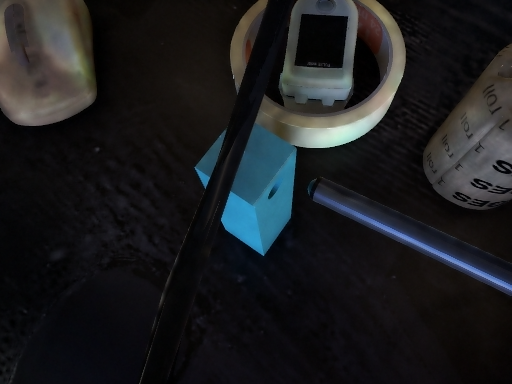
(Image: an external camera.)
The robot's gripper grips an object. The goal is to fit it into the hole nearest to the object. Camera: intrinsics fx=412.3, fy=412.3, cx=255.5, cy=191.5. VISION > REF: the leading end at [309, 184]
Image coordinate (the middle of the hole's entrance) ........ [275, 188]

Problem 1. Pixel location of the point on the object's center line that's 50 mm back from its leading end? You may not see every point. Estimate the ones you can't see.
[458, 254]
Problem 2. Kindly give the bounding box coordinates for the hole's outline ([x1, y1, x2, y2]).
[267, 177, 282, 199]
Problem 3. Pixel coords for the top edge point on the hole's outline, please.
[282, 177]
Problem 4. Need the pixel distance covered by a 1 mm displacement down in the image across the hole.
2.8
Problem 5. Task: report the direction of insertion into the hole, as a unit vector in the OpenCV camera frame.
[-0.81, -0.53, 0.24]
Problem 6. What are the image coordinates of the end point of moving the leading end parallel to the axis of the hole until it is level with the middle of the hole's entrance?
[285, 169]
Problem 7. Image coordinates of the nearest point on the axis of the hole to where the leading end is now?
[298, 203]
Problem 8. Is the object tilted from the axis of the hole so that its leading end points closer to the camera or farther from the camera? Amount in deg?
farther, 7°
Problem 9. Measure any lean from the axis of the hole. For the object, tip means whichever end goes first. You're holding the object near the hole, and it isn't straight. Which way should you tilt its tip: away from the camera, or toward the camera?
toward
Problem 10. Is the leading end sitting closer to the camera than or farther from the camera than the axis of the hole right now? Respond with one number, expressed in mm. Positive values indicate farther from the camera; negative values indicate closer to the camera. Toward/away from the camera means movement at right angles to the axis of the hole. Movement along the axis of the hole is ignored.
-3
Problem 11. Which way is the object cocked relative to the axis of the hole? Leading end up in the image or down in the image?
down
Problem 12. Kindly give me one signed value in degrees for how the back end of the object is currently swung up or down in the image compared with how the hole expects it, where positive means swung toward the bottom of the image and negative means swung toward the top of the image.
-7°
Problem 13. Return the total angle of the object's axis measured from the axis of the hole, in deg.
9°
